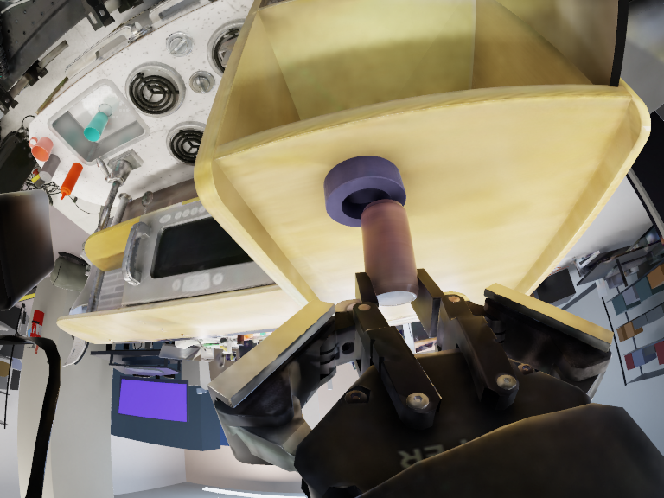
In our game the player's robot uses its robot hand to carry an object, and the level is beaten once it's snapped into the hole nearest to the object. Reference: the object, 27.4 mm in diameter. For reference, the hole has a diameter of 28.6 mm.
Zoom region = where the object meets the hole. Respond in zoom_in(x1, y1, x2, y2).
zoom_in(330, 150, 480, 300)
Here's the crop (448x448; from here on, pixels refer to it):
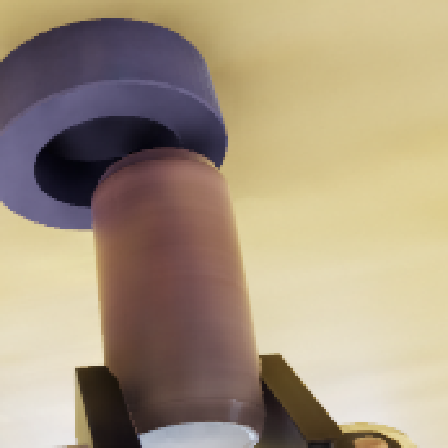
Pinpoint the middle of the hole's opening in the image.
(108, 164)
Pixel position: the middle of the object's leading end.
(158, 184)
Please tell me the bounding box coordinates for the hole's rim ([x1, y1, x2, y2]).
[34, 115, 182, 207]
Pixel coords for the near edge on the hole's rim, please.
(97, 118)
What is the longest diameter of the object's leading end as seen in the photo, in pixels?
126 px
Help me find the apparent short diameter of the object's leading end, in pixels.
71 px
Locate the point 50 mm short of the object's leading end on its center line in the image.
(188, 423)
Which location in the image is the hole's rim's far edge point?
(118, 205)
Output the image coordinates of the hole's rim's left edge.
(35, 179)
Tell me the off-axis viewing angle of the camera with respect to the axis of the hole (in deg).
54 degrees
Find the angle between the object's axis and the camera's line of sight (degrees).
55 degrees
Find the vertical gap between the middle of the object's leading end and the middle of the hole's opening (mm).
1 mm
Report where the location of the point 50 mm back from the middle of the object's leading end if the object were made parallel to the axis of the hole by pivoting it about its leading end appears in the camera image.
(206, 420)
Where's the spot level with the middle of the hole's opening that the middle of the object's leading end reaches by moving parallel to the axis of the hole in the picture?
(157, 180)
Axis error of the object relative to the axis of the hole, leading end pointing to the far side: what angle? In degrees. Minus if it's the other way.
0
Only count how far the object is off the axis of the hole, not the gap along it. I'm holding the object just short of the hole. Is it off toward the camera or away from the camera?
It's off away from the camera.
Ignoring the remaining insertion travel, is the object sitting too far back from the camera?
Yes.
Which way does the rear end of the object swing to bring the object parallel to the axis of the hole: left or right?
Right
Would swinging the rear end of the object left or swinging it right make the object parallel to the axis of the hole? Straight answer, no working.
Right
